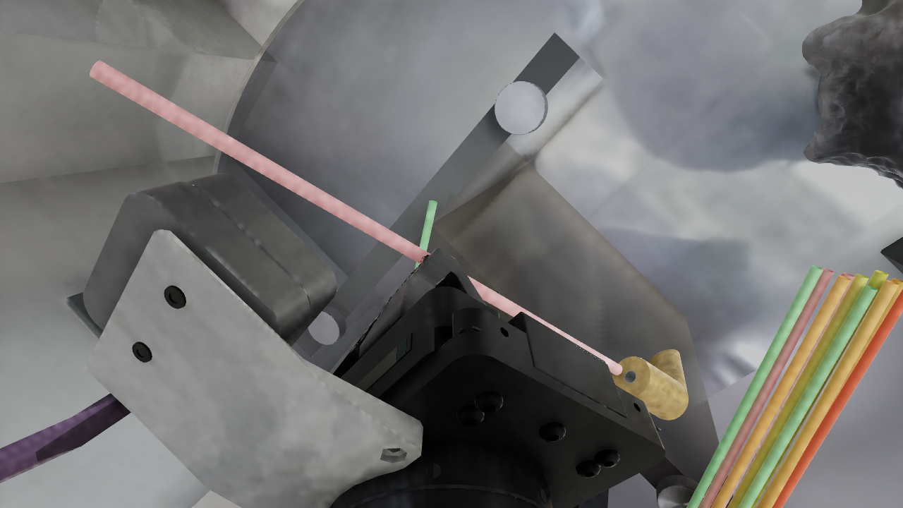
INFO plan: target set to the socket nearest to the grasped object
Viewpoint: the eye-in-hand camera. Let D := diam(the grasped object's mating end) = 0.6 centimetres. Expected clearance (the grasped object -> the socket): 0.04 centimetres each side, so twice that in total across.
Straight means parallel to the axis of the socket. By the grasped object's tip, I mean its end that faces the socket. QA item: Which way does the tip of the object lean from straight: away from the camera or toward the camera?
The tip leans 3° toward the camera.
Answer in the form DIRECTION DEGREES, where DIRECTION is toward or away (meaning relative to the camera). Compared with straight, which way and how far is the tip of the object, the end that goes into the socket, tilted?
toward 3
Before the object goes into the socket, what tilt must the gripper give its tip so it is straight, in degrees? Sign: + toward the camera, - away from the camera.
-3°
